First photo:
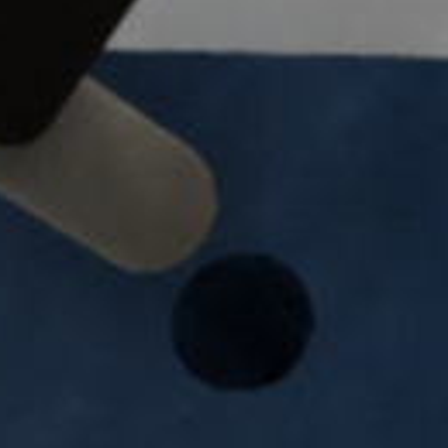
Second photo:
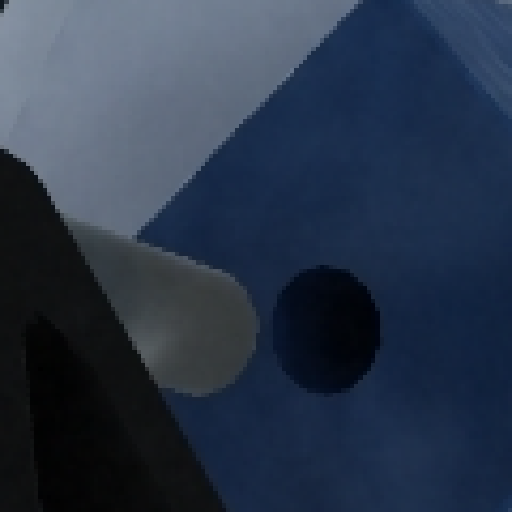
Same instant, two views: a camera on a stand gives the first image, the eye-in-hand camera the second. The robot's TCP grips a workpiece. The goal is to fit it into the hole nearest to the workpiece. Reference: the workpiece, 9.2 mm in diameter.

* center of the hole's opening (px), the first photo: (241, 321)
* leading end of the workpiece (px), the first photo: (156, 208)
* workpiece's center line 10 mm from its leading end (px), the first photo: (98, 170)
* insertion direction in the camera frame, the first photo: [0.20, 0.33, 0.92]
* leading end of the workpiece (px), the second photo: (207, 333)
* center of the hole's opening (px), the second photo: (325, 329)
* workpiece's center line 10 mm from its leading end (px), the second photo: (139, 312)
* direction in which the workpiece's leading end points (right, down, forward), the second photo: [0.47, 0.36, 0.80]
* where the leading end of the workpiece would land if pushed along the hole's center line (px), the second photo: (341, 333)
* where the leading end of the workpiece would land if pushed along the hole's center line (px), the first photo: (230, 305)

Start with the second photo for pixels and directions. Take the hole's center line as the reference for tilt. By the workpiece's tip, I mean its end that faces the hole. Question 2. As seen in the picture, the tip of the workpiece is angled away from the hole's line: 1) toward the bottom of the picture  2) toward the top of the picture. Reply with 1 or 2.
1

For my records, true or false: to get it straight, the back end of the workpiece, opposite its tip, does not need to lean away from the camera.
False

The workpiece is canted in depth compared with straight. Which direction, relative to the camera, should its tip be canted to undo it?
Toward the camera

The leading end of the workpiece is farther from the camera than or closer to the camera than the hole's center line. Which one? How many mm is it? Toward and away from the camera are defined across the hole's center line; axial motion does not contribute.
1.5 mm closer

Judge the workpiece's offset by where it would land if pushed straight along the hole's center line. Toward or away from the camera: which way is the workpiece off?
Toward the camera

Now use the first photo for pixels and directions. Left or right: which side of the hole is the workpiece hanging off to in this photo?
left

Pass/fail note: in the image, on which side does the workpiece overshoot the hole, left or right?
Left

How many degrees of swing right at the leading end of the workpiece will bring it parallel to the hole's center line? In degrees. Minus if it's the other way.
-7

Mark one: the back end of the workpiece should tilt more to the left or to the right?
right

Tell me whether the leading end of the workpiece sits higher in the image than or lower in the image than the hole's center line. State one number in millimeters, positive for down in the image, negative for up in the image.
-1.3

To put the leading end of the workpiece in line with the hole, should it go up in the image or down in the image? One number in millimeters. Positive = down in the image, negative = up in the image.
1.3
